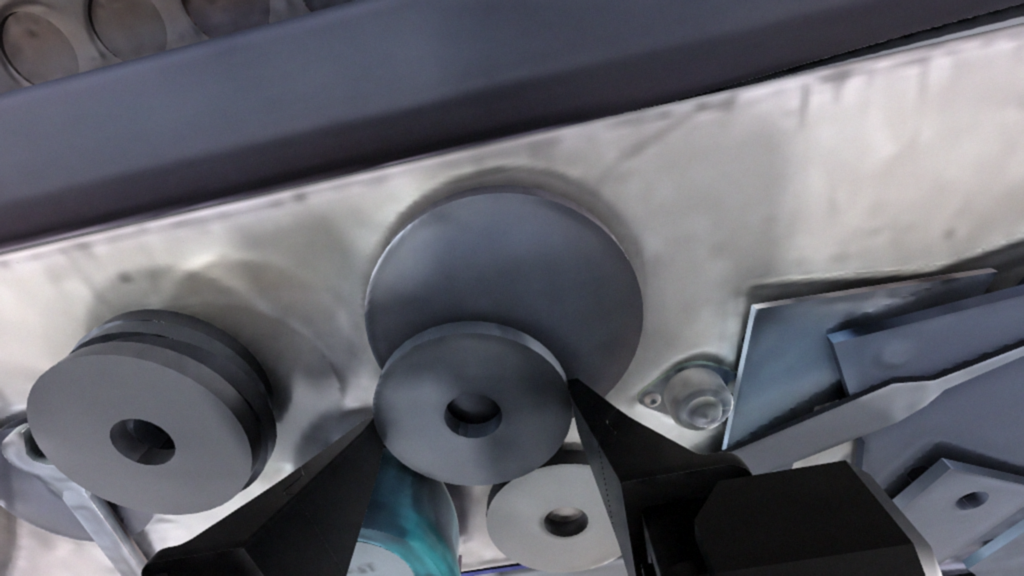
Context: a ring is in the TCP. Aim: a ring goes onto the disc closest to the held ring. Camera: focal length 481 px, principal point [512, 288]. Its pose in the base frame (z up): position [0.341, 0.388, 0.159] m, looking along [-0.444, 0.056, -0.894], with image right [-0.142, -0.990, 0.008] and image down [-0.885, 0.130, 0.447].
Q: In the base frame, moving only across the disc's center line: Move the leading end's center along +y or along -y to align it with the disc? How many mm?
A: 16.4 mm -y
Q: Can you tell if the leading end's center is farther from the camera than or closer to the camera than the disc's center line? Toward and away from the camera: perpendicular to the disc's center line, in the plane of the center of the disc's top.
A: farther
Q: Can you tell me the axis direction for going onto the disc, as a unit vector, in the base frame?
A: [0.00, 0.00, -1.00]
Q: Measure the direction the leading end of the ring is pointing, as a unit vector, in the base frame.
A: [0.02, 0.01, -1.00]
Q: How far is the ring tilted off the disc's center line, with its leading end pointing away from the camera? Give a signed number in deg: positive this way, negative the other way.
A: -1
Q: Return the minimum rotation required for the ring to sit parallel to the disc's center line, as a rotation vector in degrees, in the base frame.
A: [-1, 1, 0]
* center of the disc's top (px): [504, 328]
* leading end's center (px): [474, 402]
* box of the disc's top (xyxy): [364, 194, 641, 432]
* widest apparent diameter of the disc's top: 278 px
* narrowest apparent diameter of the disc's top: 238 px
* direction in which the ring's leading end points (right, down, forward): [-0.02, -0.46, 0.89]
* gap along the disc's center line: 1.7 mm
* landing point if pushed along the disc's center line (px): [474, 400]
